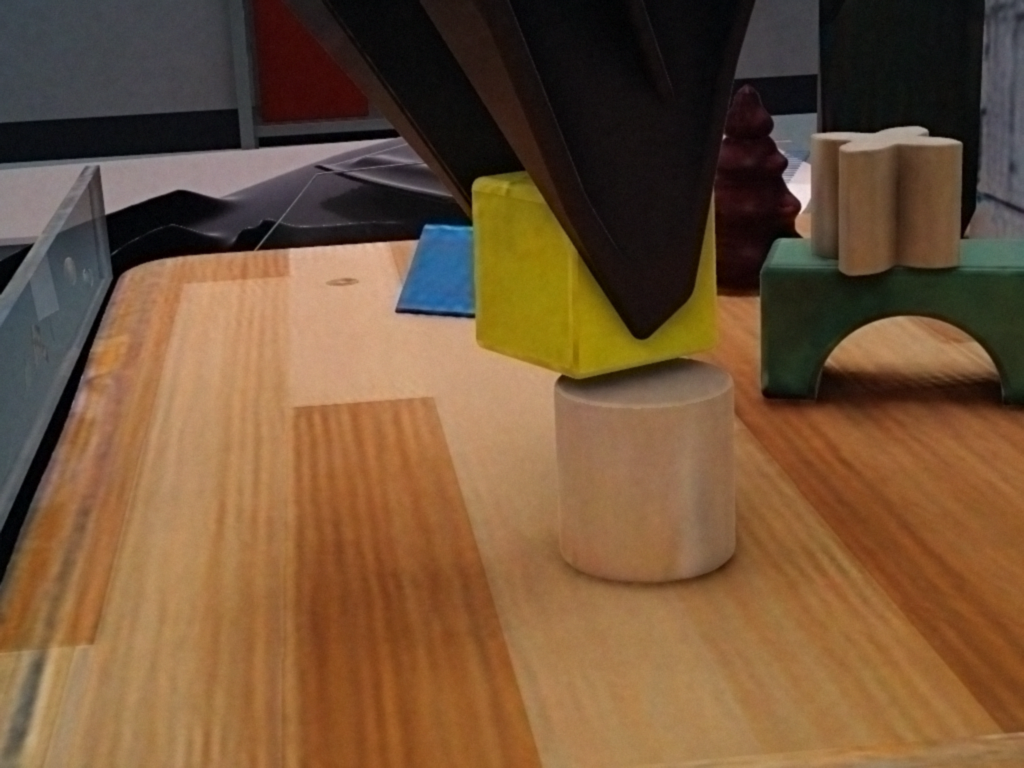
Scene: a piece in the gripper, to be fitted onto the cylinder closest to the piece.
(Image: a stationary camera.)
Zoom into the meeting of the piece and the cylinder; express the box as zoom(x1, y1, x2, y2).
zoom(380, 100, 780, 500)
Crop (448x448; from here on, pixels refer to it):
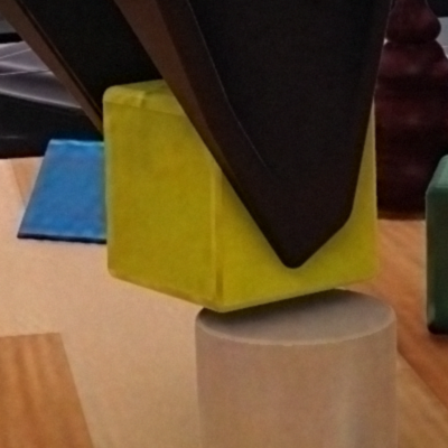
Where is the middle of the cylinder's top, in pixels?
(294, 311)
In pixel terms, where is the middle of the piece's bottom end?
(241, 279)
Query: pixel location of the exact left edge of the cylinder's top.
(193, 314)
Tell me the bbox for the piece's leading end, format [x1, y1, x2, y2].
[105, 247, 381, 315]
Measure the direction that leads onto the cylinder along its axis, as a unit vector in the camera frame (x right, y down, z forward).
[0.04, 0.96, 0.28]
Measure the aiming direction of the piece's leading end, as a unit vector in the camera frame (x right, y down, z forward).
[0.05, 0.97, 0.26]
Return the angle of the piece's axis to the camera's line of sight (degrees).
76
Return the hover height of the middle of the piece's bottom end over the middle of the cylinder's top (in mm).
2.2
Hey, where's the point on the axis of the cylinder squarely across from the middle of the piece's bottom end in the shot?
(294, 296)
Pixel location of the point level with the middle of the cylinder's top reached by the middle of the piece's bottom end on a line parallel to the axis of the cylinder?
(241, 293)
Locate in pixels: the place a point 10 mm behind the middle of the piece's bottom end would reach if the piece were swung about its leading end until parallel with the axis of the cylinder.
(239, 214)
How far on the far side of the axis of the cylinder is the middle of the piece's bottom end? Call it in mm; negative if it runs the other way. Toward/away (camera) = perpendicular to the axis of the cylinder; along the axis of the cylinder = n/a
+10.2
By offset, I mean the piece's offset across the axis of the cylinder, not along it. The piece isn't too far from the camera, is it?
Yes, it is.
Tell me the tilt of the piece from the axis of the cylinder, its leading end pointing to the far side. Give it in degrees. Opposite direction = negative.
-1
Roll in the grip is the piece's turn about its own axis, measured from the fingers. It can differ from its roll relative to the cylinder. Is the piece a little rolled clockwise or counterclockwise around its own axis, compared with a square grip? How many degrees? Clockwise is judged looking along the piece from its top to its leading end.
5° counterclockwise
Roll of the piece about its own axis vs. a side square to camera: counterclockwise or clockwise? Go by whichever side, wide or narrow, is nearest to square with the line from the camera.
counterclockwise
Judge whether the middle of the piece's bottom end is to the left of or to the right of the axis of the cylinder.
left
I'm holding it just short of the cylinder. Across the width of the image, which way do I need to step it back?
To the right.
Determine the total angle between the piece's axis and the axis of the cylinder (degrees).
1
